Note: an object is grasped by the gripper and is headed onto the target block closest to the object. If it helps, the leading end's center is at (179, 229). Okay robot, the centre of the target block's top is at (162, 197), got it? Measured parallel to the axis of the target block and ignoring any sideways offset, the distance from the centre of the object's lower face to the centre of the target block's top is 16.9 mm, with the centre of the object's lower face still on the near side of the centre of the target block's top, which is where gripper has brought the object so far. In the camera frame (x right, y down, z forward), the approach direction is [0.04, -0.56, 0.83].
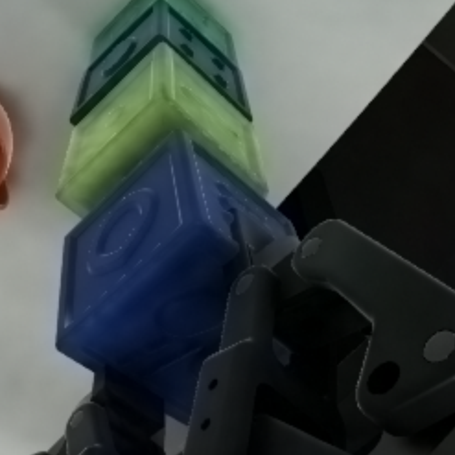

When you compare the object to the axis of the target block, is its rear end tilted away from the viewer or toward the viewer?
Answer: Toward
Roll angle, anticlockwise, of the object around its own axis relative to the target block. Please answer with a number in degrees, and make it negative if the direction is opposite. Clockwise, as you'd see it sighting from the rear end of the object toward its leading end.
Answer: 0
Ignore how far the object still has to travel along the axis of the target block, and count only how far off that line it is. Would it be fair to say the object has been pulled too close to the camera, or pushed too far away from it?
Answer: pushed
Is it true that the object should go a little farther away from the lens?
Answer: No
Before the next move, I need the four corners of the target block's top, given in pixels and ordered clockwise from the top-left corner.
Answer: (52, 199), (161, 96), (272, 195), (163, 283)
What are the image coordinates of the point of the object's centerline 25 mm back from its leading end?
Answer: (186, 275)
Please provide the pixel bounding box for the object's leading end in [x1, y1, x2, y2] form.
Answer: [62, 122, 293, 318]
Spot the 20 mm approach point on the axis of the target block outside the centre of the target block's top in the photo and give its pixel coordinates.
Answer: (161, 231)
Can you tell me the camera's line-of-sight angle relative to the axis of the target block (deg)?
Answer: 33
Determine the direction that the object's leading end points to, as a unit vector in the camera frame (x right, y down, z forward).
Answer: [-0.04, -0.53, 0.84]
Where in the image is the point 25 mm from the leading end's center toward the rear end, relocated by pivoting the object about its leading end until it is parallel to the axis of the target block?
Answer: (179, 278)
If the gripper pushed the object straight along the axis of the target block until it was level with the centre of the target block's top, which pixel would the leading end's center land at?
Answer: (178, 201)
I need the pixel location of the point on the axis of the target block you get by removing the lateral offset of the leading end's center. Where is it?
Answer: (161, 225)
